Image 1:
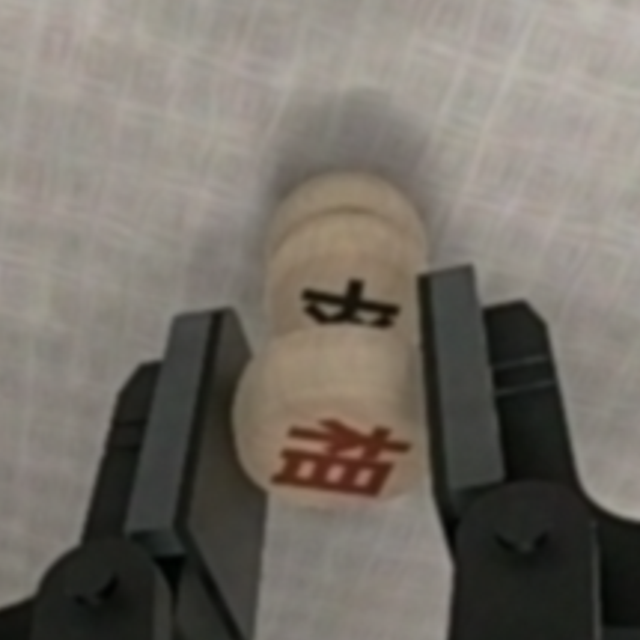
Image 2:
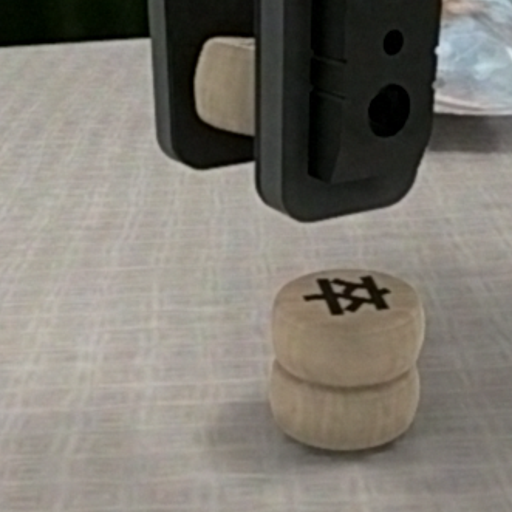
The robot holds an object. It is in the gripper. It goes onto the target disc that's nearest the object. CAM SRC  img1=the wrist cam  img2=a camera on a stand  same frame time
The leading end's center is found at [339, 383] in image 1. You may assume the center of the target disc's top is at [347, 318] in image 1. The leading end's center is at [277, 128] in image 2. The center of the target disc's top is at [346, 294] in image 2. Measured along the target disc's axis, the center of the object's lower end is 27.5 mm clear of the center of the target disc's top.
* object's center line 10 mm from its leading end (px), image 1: [341, 452]
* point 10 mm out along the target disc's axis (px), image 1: [344, 362]
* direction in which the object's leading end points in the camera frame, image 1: [-0.04, -0.62, 0.79]
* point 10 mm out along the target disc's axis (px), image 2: [347, 234]
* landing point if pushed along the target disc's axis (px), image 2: [281, 304]
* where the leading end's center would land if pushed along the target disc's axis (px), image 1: [349, 255]
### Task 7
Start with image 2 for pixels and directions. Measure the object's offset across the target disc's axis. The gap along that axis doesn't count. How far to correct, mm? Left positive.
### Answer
-10.2 mm
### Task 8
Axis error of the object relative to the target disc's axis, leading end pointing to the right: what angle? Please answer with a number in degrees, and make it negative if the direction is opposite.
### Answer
-9
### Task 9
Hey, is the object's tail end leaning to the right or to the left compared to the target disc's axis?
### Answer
right
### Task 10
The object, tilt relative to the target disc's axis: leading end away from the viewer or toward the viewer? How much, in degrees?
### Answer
toward, 8 degrees
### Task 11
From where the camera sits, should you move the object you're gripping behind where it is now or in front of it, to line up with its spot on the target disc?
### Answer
Behind
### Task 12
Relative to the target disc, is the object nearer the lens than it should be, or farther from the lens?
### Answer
Nearer
